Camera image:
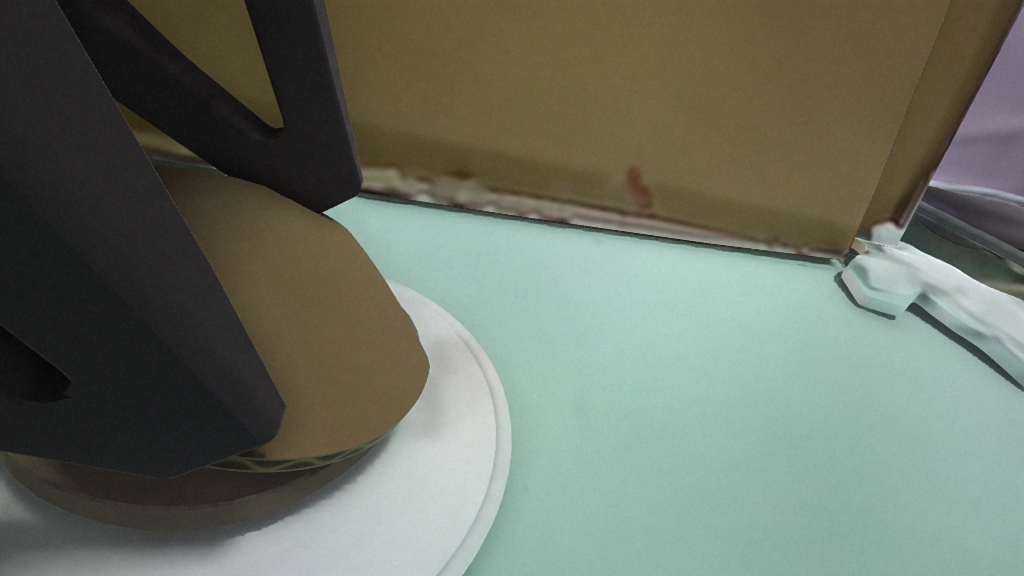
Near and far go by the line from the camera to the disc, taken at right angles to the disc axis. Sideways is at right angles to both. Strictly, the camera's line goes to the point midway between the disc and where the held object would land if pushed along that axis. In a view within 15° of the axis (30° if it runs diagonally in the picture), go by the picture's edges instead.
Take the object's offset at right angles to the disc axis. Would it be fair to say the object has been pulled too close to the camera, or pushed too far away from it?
pulled
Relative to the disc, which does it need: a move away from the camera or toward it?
away
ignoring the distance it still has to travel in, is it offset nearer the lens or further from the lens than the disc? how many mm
nearer the lens, 2.5 mm
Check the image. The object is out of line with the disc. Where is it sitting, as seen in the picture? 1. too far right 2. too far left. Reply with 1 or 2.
1
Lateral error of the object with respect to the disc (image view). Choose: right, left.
Right
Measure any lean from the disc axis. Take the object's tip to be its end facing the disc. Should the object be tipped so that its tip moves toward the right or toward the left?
Its tip should move toward the right.
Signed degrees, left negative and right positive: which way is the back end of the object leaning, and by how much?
+19°
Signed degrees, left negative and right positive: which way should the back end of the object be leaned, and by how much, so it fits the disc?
-19°
